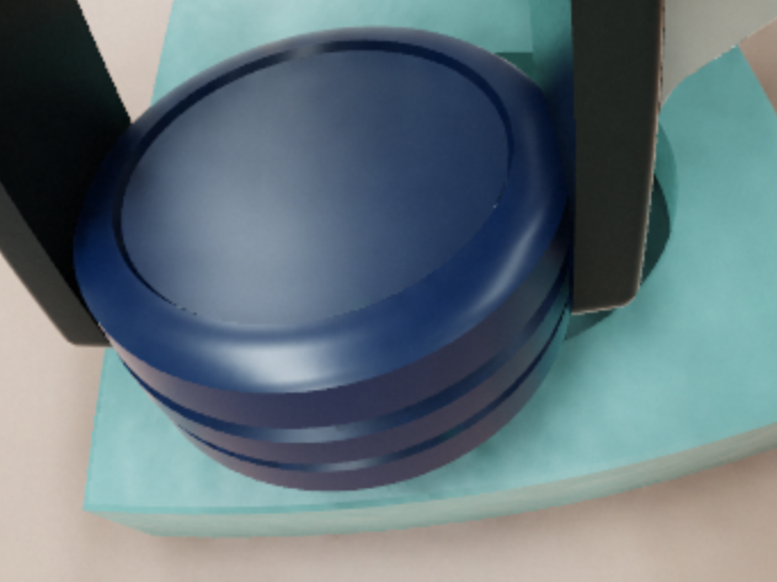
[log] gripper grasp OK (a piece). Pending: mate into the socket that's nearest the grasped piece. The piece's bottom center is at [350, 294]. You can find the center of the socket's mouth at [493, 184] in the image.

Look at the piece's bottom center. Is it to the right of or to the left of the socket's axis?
Left

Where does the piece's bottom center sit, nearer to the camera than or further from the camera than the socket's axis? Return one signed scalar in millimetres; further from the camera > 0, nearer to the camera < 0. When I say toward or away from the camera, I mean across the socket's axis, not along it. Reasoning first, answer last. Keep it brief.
Bottom at [350, 294], socket at [493, 184]
Gap along the axis ≈ 10.4 mm
Pushed straight in, it lands at [374, 332]
Its miss has a component of 98.3 px nearer to the camera
Scale that way ≈ 7.0 px/mm
Offset = 98.3 / 7.0 = 14.0 mm
Final answer: -14.0

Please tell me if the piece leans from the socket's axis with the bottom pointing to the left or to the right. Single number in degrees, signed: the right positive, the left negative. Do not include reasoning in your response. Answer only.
-6

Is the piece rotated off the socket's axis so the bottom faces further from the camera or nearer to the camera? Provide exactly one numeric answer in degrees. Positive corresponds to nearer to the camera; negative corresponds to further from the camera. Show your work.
Bottom at [350, 294]
20 mm back along its center line: [304, 154]
If it were straight, that would be at [285, 189]
The difference has a component of 29.1 px further from the camera
At about 8.95 px/mm, that's 29.1 / 8.95 = 3.3 mm
Its rear end leans asin(3.3 / 20) = 9° that way, so its bottom points nearer to the camera
Final answer: 9
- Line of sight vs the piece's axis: 39°
